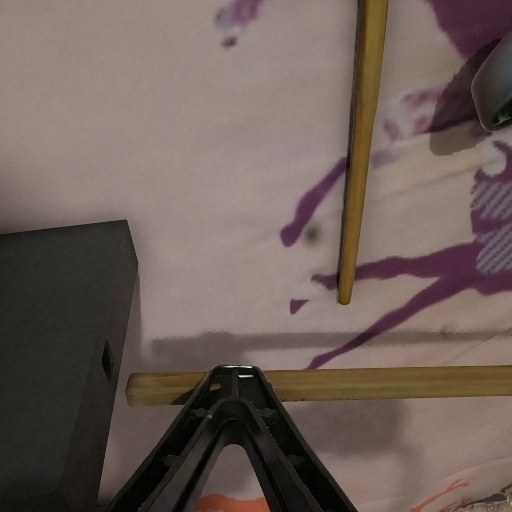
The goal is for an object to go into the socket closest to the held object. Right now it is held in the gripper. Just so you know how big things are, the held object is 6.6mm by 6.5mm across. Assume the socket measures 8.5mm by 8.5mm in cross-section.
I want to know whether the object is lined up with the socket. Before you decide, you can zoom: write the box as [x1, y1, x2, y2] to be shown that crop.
[40, 280, 230, 470]
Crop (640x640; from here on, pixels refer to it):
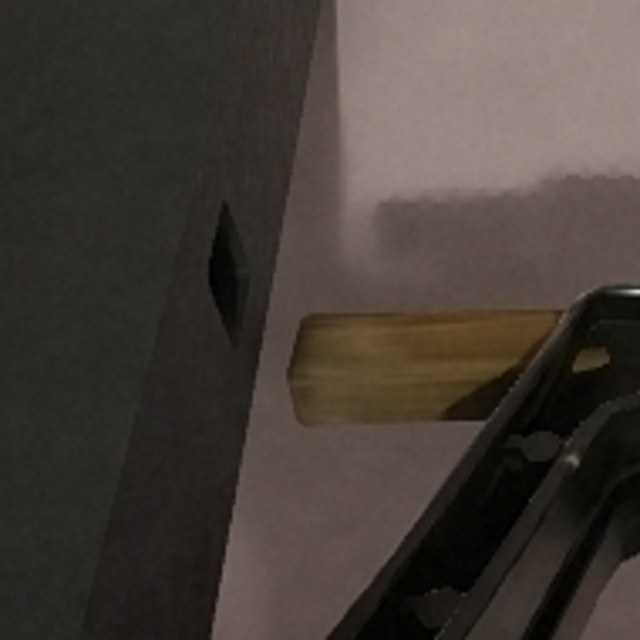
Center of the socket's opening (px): [230, 274]
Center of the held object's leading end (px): [296, 369]
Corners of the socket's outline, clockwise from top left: [224, 194], [252, 272], [235, 357], [205, 277]
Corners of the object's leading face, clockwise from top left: [299, 310], [310, 364], [294, 430], [282, 375]
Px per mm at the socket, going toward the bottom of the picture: 13.6
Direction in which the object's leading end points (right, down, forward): [-1.00, 0.00, -0.06]
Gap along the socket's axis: 2 mm
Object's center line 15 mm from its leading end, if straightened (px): [484, 341]
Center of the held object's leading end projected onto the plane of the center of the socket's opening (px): [269, 374]
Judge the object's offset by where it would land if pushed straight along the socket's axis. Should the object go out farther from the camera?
No
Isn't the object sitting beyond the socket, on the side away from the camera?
Yes
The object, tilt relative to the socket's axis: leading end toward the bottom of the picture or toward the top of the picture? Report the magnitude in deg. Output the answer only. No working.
Up, 7°
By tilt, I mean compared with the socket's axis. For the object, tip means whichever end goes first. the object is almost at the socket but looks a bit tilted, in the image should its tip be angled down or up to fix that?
its tip should be angled down.
